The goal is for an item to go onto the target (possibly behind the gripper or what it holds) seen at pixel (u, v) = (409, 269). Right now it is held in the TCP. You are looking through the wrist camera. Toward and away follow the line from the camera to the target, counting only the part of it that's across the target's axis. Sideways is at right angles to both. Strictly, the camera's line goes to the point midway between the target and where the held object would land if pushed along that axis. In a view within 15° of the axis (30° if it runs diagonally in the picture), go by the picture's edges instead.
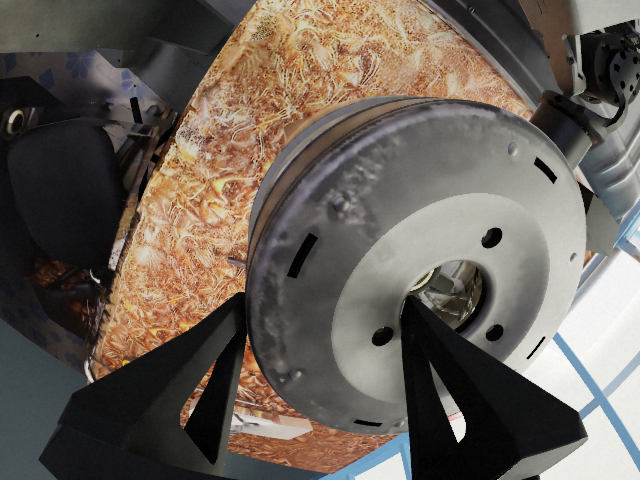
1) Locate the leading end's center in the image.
(425, 280)

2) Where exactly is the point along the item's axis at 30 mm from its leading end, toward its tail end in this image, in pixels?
(456, 318)

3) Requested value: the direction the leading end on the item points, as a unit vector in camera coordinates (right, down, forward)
[-0.12, -0.37, 0.92]

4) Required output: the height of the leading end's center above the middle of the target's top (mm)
9 mm

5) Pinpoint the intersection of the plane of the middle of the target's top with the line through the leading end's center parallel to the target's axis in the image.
(418, 269)

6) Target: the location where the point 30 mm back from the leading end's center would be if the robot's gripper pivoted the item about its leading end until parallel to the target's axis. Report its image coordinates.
(449, 325)

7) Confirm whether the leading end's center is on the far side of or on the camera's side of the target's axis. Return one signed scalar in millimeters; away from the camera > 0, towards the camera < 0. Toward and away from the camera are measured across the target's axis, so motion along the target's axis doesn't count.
+3

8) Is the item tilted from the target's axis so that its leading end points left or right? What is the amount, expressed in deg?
Left, 6 deg

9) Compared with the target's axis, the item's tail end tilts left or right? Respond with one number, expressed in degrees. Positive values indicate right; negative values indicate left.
+6

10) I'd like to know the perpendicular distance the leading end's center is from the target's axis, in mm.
5 mm
